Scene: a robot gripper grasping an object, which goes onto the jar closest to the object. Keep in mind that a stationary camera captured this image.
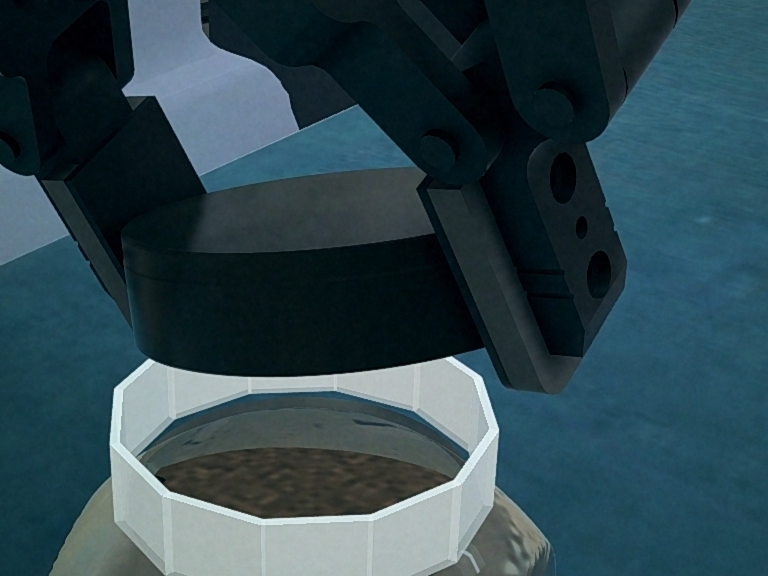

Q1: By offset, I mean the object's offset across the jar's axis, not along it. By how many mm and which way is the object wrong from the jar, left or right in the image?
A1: 6.7 mm right
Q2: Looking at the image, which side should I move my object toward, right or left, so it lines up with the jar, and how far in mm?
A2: Left, 6.7 mm
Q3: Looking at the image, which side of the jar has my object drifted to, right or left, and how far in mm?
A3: Right, 6.7 mm
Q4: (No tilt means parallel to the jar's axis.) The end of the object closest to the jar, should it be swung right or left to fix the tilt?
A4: It should be swung left.
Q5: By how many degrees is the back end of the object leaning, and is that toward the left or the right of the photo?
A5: 7°, toward the left.
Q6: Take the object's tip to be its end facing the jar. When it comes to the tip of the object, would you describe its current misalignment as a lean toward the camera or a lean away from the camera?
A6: Toward
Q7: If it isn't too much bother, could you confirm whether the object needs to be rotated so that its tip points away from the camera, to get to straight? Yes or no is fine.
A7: Yes
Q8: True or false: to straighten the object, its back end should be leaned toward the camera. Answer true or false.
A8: true
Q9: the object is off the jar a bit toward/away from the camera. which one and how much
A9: away, 9.1 mm
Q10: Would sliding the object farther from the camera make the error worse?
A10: Yes
